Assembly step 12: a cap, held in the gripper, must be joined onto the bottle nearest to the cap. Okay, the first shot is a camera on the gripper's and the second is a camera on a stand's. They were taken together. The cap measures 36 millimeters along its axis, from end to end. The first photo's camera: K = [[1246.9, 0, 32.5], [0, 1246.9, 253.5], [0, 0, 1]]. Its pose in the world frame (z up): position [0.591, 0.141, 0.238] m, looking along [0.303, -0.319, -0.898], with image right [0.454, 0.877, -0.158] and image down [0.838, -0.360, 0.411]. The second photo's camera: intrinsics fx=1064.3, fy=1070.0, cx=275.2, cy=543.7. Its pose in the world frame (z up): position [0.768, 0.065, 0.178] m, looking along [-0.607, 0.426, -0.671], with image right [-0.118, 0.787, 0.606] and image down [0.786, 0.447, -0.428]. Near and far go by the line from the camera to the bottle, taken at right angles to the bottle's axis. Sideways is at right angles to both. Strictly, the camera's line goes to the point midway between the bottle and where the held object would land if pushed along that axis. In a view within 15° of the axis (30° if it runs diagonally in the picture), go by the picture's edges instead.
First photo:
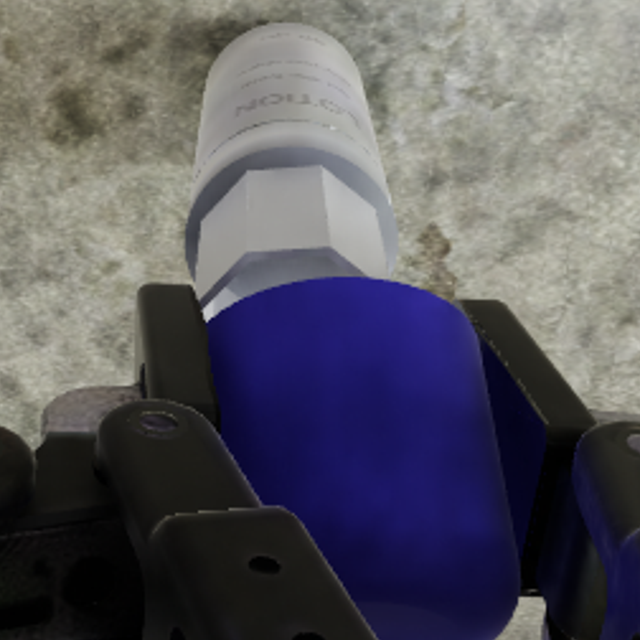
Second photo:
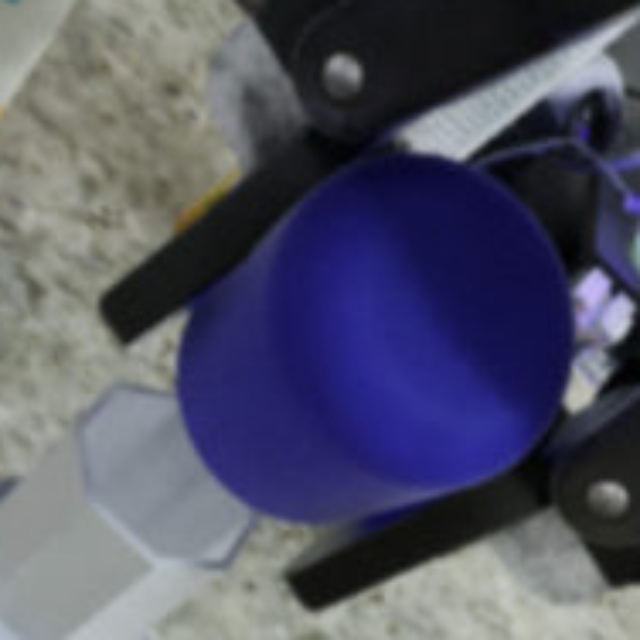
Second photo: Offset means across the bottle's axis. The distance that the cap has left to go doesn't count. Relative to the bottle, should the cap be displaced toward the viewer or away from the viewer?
Toward the viewer
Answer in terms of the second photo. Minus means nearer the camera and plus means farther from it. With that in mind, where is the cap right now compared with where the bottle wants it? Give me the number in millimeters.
+8.1 mm
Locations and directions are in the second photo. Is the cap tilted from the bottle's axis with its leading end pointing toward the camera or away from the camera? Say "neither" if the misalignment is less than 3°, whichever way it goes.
away
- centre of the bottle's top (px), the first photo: [293, 338]
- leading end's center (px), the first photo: [329, 363]
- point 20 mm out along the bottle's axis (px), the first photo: [297, 410]
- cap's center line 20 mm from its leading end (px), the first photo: [344, 507]
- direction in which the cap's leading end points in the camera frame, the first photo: [0.06, -0.78, 0.62]
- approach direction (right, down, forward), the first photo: [0.16, -0.41, 0.90]
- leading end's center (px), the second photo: [308, 387]
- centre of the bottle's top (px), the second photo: [170, 473]
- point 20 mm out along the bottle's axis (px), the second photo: [257, 397]
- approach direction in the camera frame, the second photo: [-0.61, 0.43, 0.67]
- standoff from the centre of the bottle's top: 21.3 mm
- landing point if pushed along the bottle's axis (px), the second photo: [215, 465]
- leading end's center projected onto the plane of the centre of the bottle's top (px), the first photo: [321, 290]
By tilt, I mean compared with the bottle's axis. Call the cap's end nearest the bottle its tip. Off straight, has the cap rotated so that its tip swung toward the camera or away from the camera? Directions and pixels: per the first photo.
Toward the camera
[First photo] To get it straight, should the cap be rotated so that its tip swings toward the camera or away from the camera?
Away from the camera
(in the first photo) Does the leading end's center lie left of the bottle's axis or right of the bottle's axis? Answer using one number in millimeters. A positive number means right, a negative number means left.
4.5
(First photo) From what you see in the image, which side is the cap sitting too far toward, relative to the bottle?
The right
